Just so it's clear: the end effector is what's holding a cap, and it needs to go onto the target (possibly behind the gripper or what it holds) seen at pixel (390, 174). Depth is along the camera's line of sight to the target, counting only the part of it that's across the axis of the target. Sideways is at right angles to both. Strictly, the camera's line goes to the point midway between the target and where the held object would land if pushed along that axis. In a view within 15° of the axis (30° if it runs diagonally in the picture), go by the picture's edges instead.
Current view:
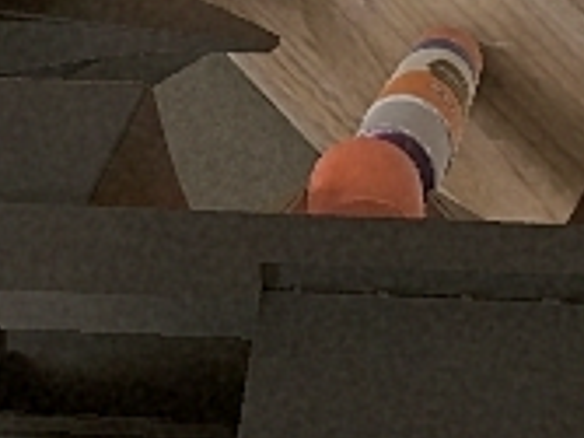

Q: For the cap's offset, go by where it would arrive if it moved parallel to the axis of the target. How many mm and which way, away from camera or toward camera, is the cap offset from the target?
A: 2.0 mm away from the camera.
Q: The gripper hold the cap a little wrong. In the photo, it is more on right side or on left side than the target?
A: Left side
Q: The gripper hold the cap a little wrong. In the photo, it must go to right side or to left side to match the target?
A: Right side
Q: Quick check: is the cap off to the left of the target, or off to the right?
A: It's off to the left.
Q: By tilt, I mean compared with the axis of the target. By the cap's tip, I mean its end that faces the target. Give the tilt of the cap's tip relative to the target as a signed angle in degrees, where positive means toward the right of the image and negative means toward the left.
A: -16°
